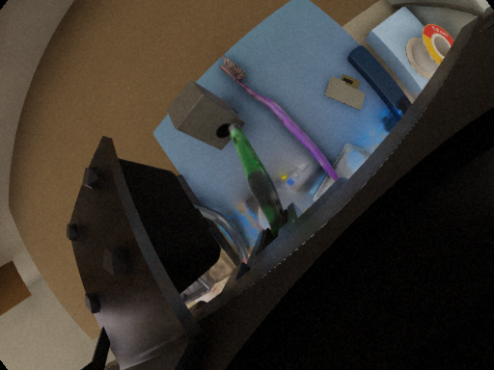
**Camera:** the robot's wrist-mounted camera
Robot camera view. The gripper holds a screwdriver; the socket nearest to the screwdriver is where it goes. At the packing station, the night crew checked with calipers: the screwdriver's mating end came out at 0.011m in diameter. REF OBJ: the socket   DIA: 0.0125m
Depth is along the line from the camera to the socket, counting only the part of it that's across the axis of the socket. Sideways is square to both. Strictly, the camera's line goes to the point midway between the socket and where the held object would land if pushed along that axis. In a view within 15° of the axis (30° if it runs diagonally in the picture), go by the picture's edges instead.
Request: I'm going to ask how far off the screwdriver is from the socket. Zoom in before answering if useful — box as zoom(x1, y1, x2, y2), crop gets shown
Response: zoom(180, 100, 280, 200)
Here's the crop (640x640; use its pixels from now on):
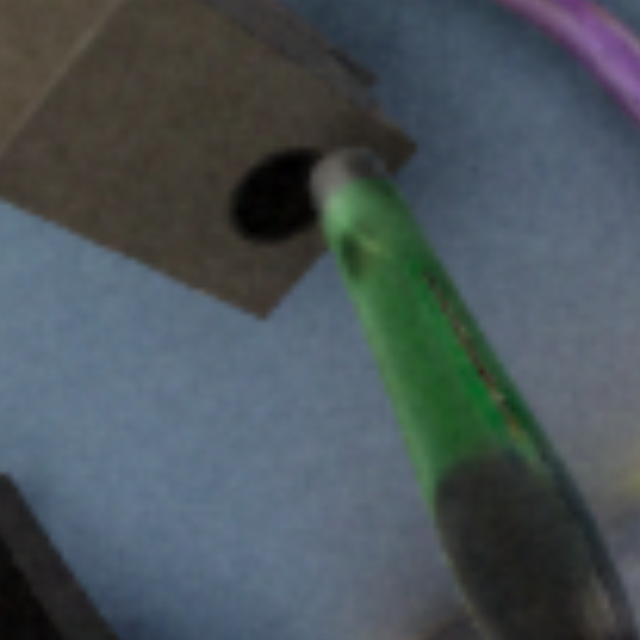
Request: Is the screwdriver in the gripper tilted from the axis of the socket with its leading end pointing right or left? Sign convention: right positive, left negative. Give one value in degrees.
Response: 9
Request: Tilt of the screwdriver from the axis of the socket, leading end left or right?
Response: right
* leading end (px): [342, 171]
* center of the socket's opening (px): [283, 197]
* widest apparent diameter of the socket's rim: 102 px
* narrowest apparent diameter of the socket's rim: 72 px
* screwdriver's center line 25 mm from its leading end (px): [410, 308]
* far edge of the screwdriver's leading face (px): [359, 194]
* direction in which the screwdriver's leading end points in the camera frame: [-0.34, -0.78, 0.52]
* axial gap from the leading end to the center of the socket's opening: 2.5 mm
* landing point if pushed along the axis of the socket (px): [333, 161]
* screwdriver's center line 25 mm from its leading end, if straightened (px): [444, 292]
